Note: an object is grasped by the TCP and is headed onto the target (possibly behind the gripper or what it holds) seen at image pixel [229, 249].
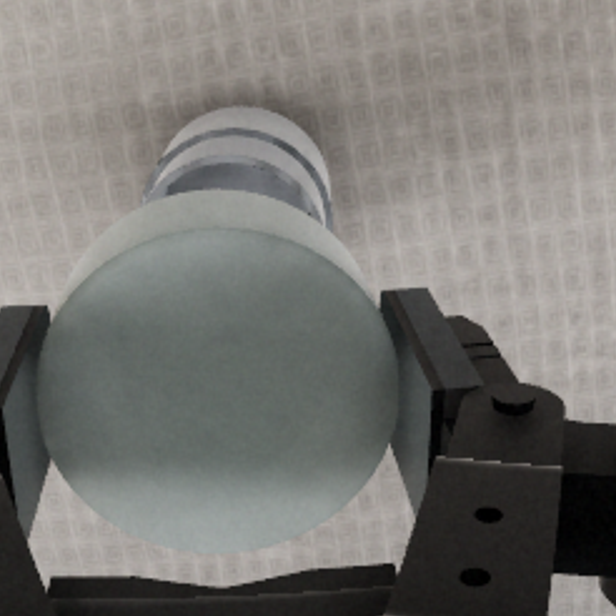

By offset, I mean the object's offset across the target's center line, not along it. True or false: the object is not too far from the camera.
True
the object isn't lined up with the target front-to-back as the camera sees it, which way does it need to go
back, away from the camera
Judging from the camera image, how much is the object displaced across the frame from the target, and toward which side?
2 mm toward the right
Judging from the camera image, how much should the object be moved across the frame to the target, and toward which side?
2 mm toward the left
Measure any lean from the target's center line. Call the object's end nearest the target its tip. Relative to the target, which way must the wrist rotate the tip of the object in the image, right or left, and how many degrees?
Right, 5 degrees
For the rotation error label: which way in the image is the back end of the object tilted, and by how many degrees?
Right, 5°
